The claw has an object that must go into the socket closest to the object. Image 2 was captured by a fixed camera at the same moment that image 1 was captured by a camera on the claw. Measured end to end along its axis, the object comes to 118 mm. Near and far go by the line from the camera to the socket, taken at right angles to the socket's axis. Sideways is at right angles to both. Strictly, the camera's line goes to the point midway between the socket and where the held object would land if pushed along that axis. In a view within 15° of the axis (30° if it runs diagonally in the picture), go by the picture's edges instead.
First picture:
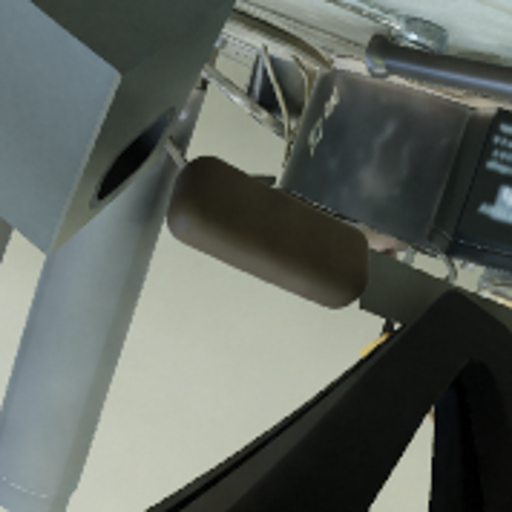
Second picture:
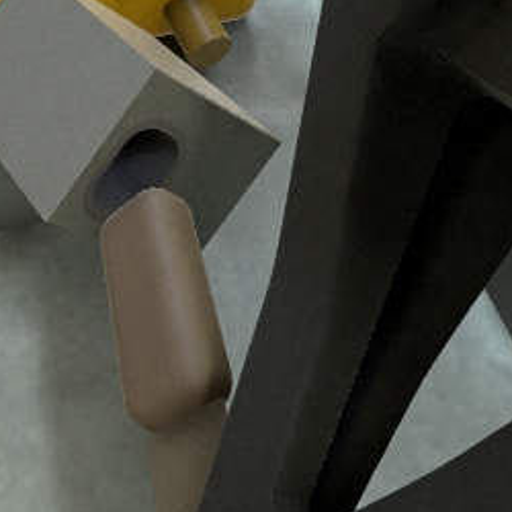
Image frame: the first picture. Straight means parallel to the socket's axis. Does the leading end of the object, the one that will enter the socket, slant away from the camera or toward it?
toward
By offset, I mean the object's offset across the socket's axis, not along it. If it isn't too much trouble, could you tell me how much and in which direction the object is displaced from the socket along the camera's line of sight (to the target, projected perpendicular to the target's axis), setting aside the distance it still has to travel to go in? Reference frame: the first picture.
3.2 mm away from the camera
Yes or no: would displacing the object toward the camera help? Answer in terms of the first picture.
Yes
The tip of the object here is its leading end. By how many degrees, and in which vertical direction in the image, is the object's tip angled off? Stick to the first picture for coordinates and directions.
9° down
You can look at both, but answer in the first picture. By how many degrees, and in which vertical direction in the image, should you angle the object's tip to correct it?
9° up
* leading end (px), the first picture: (176, 187)
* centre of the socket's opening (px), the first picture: (133, 157)
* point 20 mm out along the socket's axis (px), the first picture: (248, 241)
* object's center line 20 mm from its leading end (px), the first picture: (291, 244)
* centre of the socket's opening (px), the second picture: (136, 173)
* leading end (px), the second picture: (141, 207)
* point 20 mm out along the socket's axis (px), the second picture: (209, 251)
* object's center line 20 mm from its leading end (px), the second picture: (164, 325)
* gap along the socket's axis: 7.0 mm
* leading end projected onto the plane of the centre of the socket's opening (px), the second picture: (118, 182)
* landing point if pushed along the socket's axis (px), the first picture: (138, 159)
